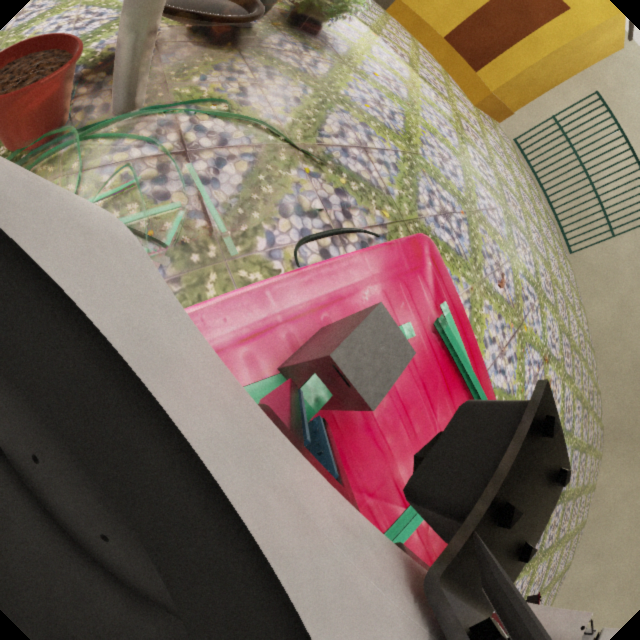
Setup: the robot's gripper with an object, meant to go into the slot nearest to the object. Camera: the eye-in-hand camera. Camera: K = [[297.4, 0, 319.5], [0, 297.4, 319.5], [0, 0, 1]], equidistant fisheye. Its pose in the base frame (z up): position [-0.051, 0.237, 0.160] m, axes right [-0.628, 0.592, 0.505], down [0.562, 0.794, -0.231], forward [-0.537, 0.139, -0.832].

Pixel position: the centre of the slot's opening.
[341, 376]
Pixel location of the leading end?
[323, 384]
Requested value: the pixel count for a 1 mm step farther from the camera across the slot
0.9
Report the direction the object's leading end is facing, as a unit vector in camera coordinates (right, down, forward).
[0.59, -0.54, 0.60]
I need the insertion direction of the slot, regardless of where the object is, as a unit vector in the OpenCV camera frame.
[0.63, -0.56, 0.54]
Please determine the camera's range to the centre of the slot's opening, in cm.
15.8 cm
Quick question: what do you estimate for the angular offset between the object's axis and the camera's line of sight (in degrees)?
62°
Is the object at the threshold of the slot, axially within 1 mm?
No
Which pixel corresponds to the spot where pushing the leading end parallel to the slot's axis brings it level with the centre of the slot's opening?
[334, 372]
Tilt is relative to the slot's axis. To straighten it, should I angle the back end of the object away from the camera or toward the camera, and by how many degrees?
Away from the camera, 4 degrees
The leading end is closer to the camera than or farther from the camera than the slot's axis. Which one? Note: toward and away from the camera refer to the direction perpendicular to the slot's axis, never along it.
Farther
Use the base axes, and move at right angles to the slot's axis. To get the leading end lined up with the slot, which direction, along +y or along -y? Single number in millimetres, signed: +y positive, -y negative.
3
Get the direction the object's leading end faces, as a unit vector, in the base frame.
[-1.00, 0.01, -0.07]
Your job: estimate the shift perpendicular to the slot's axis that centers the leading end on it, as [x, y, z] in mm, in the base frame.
[0.0, 2.8, 3.8]
